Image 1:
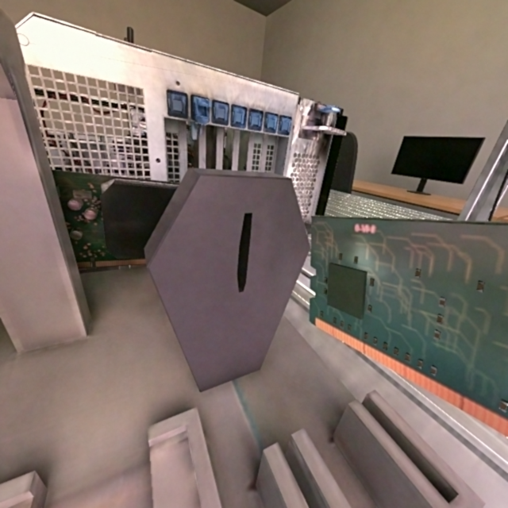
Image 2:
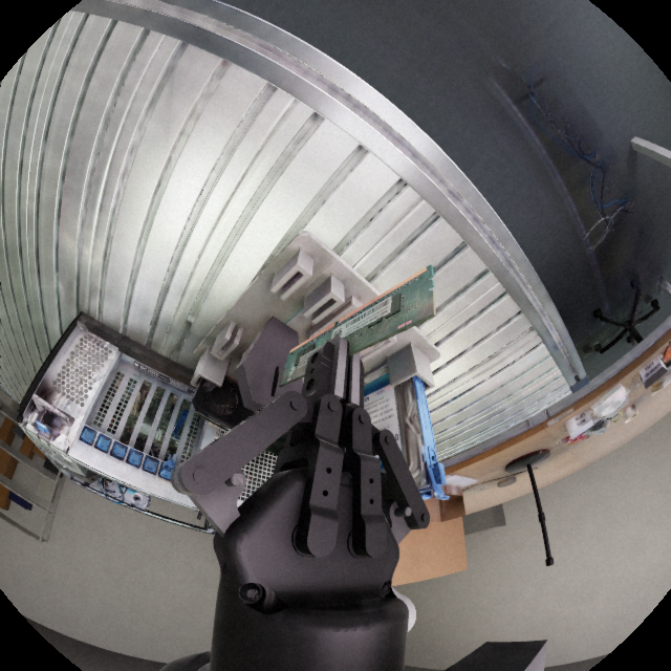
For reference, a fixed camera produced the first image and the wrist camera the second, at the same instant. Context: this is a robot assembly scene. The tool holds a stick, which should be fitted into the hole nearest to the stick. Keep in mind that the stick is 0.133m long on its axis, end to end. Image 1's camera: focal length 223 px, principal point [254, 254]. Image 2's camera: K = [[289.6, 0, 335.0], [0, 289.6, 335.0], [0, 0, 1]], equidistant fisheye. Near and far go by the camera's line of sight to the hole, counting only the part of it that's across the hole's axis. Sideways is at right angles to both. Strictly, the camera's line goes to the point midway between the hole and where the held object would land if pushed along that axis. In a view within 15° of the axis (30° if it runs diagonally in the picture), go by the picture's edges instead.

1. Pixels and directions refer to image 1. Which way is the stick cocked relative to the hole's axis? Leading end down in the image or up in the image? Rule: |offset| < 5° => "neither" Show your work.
Leading end at [311, 271]
30 mm back along its center line: [445, 313]
If it were straight, that would be at [424, 355]
The difference has a component of 44.4 px up in the image
At about 5.96 px/mm, that's 44.4 / 5.96 = 7.4 mm
Its rear end leans asin(7.4 / 30) = 14° that way, so its leading end points down in the image
Final answer: down
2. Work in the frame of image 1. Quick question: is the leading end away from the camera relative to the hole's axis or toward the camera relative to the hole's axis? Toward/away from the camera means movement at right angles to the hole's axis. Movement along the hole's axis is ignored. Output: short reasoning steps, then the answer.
Image 1: leading end at [311, 271], hole at [243, 255]
Image 2: leading end at [284, 368], hole at [275, 380]
Let g be the gap along the axis, d the offset away from image 1's camera, and s the offset downward in image 1
s ≈ -10.6 mm
In image 1 it looks 16.1 mm out along the axis: 0.59 g + 0.8 d + 0.09 s = 16.1
In image 2 it looks -3.3 mm across the axis (down is positive): -0.99 d + 0.11 s = -3.3
Solving: g = 26.0 mm, d = 2.2 mm
Final answer: away
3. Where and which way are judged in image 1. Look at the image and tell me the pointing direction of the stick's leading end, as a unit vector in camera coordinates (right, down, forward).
[-0.53, -0.17, 0.83]
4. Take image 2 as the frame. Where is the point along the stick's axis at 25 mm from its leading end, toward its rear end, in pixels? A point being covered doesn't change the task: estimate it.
[301, 359]
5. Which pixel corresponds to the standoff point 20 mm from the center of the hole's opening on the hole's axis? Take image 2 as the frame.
[289, 370]
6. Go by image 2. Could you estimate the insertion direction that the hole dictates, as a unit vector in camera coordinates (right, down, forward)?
[-0.70, 0.50, 0.51]
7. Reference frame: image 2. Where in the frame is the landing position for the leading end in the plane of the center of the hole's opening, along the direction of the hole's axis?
[265, 382]
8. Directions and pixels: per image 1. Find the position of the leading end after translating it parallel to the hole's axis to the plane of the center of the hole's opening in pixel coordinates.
[266, 237]
